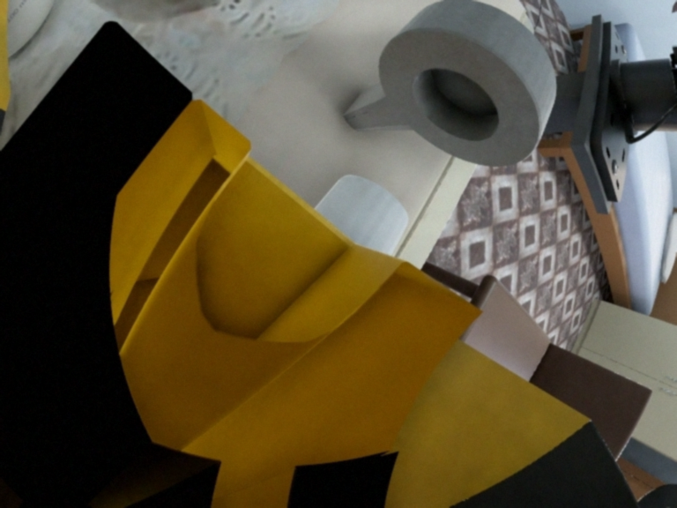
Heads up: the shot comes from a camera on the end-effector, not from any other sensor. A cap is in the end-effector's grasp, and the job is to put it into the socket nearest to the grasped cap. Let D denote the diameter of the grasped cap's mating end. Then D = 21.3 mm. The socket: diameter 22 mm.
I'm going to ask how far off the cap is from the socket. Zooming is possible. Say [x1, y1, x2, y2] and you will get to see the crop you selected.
[330, 40, 570, 280]
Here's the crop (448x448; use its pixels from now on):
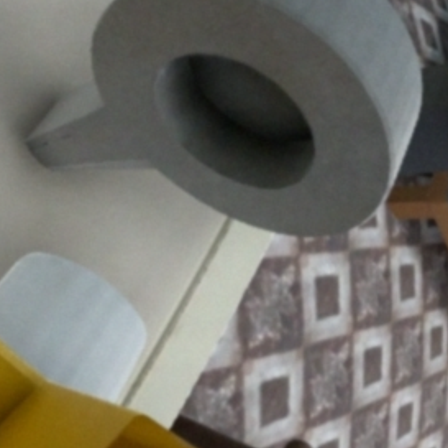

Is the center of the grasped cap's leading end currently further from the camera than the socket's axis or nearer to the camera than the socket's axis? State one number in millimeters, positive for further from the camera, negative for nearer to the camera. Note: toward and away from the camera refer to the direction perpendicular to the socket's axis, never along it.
15.6

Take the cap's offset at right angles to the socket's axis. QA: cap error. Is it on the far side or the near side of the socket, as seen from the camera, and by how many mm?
Far side, 15.6 mm

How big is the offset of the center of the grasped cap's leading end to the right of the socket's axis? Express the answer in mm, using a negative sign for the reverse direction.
-3.2

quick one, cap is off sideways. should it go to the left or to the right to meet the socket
to the right

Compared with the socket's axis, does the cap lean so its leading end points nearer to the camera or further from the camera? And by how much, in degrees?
5° further

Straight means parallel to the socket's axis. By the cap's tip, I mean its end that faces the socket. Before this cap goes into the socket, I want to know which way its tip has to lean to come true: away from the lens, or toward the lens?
Toward the lens

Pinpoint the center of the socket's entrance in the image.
(231, 125)

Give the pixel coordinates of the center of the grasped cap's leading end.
(84, 298)

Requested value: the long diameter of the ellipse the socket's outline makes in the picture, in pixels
180

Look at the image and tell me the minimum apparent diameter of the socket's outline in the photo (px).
107

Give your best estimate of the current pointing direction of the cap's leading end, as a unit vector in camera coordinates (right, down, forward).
[0.55, -0.82, 0.16]

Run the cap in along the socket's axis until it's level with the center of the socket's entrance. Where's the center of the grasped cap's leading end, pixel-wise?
(175, 165)

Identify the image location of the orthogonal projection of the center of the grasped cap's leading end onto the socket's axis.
(129, 280)

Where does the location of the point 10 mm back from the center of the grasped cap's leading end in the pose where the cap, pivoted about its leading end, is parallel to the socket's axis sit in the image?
(42, 359)
